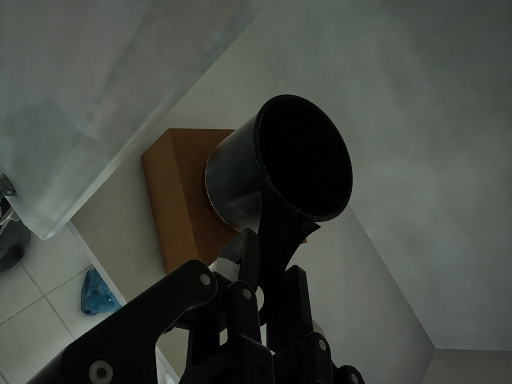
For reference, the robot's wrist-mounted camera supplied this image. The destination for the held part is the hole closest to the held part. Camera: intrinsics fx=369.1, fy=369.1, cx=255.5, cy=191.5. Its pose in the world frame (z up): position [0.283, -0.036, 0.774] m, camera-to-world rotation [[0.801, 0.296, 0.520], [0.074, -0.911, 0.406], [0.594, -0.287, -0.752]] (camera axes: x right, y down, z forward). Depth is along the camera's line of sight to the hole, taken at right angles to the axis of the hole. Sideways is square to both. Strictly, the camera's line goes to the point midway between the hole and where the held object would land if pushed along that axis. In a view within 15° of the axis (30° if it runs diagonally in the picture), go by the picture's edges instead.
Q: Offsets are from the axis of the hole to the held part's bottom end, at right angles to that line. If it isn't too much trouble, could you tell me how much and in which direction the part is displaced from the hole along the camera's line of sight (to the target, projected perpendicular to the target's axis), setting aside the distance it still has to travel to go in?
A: 15.7 mm toward the camera

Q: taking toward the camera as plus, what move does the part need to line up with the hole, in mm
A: -15.7 mm

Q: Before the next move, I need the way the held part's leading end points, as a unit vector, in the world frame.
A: [0.00, 0.01, -1.00]

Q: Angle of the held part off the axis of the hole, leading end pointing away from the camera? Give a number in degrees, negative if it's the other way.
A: 0

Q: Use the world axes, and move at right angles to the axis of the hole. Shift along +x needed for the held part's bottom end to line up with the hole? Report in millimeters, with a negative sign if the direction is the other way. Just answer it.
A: 12.8

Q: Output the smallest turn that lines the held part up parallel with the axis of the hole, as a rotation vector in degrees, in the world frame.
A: [0, 0, 0]

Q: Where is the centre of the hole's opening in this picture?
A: [243, 190]

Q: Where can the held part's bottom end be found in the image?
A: [247, 186]

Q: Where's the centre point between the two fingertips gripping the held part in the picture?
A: [263, 259]

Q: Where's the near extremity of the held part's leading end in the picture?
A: [210, 205]

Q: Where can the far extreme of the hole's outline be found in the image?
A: [273, 174]

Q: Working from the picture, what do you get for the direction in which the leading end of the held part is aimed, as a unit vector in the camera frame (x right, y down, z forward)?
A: [-0.59, 0.28, 0.75]

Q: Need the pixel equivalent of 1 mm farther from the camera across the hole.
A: 1.0

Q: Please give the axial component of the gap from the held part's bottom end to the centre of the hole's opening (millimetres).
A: 25.4 mm

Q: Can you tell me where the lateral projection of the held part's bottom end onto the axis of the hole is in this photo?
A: [263, 180]

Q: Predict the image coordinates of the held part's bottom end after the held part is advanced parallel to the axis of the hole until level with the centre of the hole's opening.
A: [228, 196]
